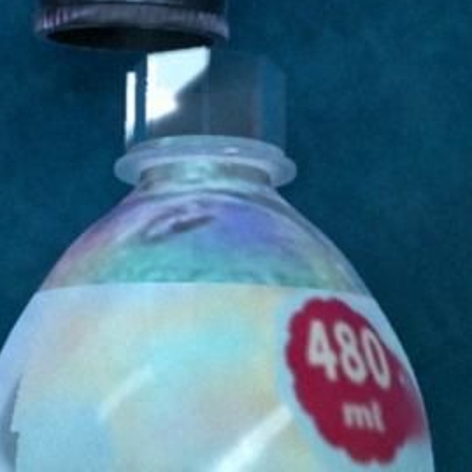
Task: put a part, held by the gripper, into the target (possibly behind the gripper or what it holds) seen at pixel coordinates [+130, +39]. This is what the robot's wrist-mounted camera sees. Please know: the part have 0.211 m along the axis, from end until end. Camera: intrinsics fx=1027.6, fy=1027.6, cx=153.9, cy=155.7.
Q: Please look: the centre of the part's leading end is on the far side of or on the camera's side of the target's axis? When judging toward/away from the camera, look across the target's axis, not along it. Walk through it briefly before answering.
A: Leading end at (206, 73), target at (130, 39)
Gap along the axis ≈ 4.6 mm
Pushed straight in, it lands at (206, 45)
Its miss has a component of 4.0 px away from the camera
Scale that way ≈ 0.86 px/mm
Offset = 4.0 / 0.86 = 4.7 mm
=> Far side
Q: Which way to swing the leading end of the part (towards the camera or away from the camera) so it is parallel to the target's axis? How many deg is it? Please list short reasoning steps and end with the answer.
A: If it were straight, the part would be seen about 84° from end-on
It's seen about 72° from end-on
Its back end leans 84 - 72 = 12° towards the camera, so its leading end points away from the camera
=> Towards, 12°
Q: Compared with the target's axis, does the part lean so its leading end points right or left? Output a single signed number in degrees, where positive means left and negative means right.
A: 0
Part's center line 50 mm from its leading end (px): (202, 382)
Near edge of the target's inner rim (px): (127, 26)
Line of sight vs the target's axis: 82°
